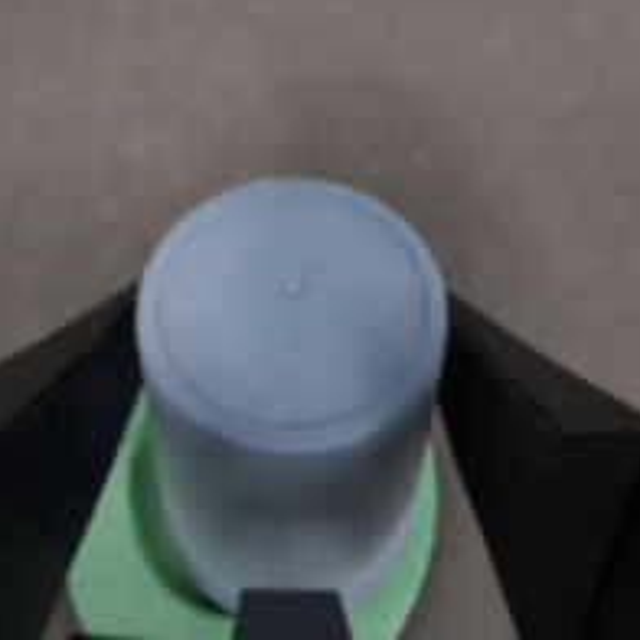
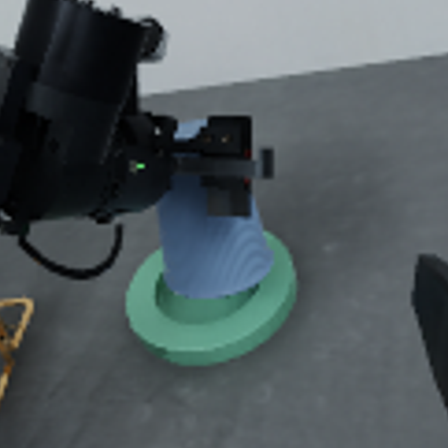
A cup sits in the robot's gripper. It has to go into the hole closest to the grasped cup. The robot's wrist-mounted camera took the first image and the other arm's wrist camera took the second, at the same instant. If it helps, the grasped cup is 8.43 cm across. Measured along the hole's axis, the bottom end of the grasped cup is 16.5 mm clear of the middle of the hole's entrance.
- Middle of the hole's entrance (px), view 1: (250, 464)
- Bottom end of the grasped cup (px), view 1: (290, 459)
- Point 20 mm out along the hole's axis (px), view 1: (246, 460)
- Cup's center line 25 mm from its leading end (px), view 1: (290, 434)
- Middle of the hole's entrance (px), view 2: (207, 281)
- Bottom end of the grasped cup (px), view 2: (218, 266)
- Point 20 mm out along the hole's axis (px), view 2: (199, 262)
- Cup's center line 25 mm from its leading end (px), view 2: (211, 237)
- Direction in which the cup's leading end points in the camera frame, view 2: [0.22, 0.92, 0.33]
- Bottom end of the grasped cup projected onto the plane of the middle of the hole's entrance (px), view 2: (223, 282)
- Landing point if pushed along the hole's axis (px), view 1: (290, 463)
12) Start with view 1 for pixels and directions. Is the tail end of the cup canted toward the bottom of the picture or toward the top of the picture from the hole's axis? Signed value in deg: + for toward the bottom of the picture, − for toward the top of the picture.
-12
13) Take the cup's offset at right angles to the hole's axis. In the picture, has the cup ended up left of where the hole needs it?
No
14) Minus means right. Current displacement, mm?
-14.3 mm
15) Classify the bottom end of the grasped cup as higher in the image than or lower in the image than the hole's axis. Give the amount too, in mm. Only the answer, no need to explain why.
Higher, 0.5 mm
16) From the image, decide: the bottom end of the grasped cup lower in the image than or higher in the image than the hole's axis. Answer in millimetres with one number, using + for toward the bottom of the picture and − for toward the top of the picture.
-0.5
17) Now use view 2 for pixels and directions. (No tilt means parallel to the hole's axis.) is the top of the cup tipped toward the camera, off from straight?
no
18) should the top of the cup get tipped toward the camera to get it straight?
yes
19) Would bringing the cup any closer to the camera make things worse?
Yes
